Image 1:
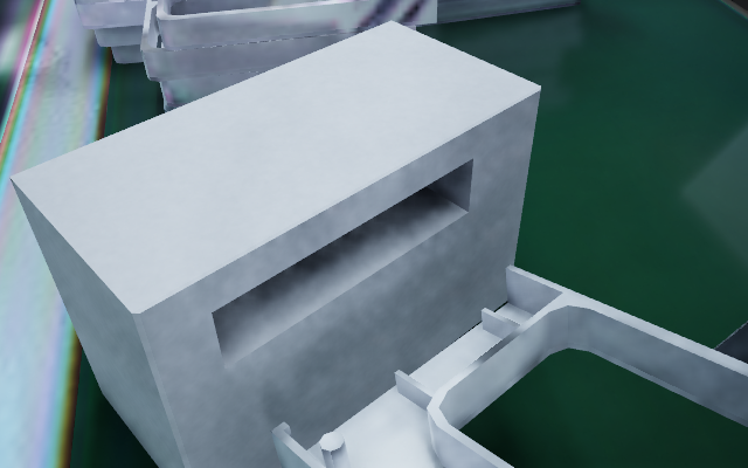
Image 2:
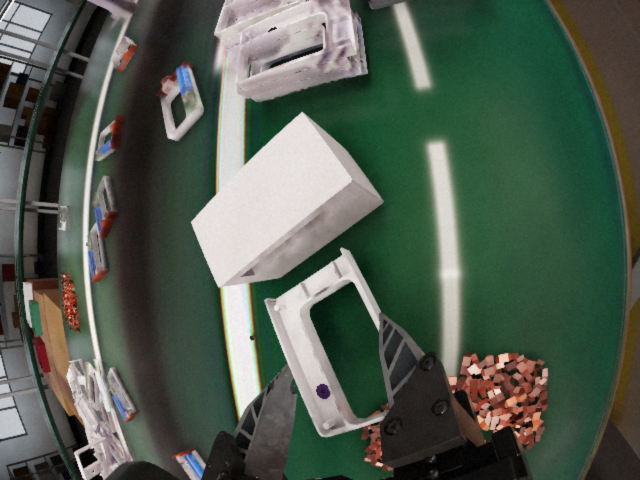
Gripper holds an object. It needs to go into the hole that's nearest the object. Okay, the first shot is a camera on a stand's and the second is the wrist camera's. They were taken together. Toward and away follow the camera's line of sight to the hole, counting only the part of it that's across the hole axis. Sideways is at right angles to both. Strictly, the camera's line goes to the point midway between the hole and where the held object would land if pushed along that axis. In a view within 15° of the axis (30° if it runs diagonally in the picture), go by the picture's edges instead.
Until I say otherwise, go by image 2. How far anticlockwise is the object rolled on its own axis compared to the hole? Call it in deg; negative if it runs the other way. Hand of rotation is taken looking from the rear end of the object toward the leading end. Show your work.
Across its leading end, its midline runs from (269, 300) to (346, 249)
Matched to the hole, that would run from (270, 300) to (345, 249)
So it's rolled about 1° clockwise
Final answer: -1
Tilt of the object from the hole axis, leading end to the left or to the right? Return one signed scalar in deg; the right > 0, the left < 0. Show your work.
Leading end at (304, 277)
50 mm back along its center line: (337, 351)
If it were straight, that would be at (345, 347)
The difference has a component of 9.0 px to the left
At about 1.71 px/mm, that's 9.0 / 1.71 = 5.3 mm
Its rear end leans asin(5.3 / 50) = 6° that way, so its leading end points to the right
Final answer: 6
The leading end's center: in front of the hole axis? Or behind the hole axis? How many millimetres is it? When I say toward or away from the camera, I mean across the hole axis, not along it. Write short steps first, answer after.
Image 2: leading end at (304, 277), hole at (284, 247)
Image 1: leading end at (407, 359), hole at (359, 254)
Let g be the gap along the axis, d the offset away from image 2's camera, and s the offset to the right in image 2
s ≈ 1.6 mm
In image 2 it looks 22.2 mm out along the axis: 0.95 g + 0.3 d = 22.2
In image 1 it looks 11.0 mm across the axis (down is positive): 0.89 d - 0.46 s = 11.0
Solving: g = 19.2 mm, d = 13.2 mm
Final answer: behind, 13.2 mm
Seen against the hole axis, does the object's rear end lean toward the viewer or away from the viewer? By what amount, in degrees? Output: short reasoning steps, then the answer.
If it were straight, the object would be seen about 80° from end-on
It's seen about 69° from end-on
Its rear end leans 80 - 69 = 11° toward the viewer, so its leading end points away from the viewer
Final answer: toward, 11°
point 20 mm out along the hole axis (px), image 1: (429, 306)
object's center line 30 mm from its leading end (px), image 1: (529, 433)
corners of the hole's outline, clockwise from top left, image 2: (240, 277), (323, 210), (334, 214), (255, 275)
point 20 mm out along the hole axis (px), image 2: (301, 276)
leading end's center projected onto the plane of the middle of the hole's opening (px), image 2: (290, 251)
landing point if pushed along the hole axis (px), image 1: (345, 307)
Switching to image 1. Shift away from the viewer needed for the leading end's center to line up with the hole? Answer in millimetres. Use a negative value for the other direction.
-7.9
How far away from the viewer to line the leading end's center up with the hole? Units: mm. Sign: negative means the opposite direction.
-7.9
